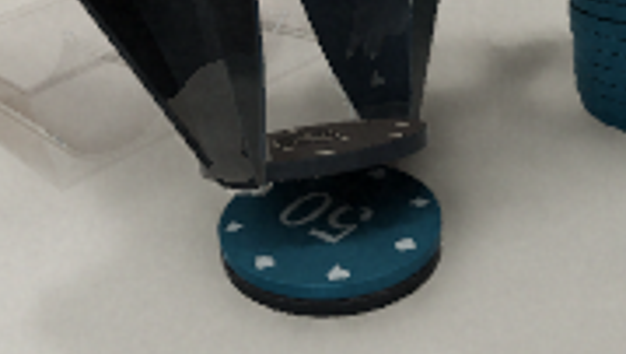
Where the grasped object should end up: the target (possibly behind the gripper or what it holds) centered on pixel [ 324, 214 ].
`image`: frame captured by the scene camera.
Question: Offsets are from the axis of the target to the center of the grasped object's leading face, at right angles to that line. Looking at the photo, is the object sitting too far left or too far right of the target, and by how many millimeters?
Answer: Too far left, 1.0 mm
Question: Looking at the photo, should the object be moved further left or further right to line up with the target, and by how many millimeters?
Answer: Further right, 1.0 mm
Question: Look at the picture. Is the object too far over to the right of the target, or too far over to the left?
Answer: left
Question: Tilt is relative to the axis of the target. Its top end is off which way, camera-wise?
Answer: Away from the camera.
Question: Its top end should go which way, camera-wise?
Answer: Toward the camera.
